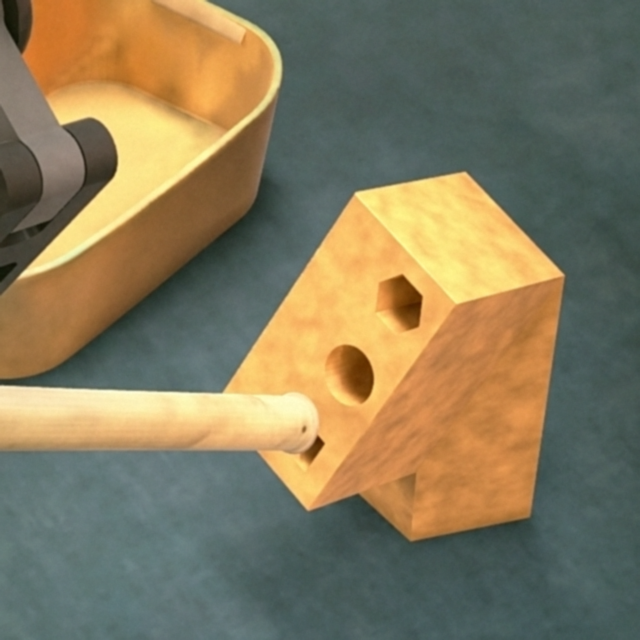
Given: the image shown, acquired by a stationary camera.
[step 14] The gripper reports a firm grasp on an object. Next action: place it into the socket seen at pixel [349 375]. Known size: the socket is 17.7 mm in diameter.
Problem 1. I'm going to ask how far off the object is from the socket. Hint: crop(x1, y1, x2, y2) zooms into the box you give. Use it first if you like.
crop(120, 230, 440, 550)
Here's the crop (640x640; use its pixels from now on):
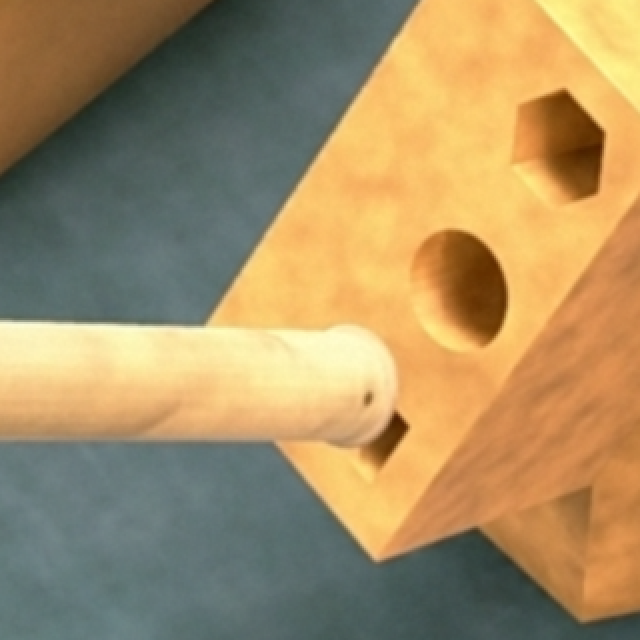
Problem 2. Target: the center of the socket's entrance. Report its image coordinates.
(458, 290)
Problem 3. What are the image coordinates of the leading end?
(347, 387)
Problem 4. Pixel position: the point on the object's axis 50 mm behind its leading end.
(129, 383)
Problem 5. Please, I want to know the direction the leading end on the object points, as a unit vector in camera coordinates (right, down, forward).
[0.55, 0.05, 0.83]
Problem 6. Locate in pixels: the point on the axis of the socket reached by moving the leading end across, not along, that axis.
(362, 318)
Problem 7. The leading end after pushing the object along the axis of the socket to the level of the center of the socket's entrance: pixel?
(443, 357)
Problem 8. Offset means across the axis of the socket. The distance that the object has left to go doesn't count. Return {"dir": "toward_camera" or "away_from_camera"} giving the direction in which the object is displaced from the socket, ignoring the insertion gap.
{"dir": "away_from_camera"}
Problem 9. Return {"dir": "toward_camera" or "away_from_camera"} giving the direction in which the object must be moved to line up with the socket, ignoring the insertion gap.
{"dir": "toward_camera"}
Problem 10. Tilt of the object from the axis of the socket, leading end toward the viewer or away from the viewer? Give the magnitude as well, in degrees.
away, 9°
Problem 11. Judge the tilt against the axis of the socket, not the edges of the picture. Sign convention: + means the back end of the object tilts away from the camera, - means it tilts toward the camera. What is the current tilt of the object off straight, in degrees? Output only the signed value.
-9
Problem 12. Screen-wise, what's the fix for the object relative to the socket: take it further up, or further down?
Take it further up on the screen.
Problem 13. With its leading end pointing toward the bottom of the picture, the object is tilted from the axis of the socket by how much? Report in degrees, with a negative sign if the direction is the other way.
10
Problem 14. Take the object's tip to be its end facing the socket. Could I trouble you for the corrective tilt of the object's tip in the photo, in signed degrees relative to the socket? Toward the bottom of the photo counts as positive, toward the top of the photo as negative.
-10°
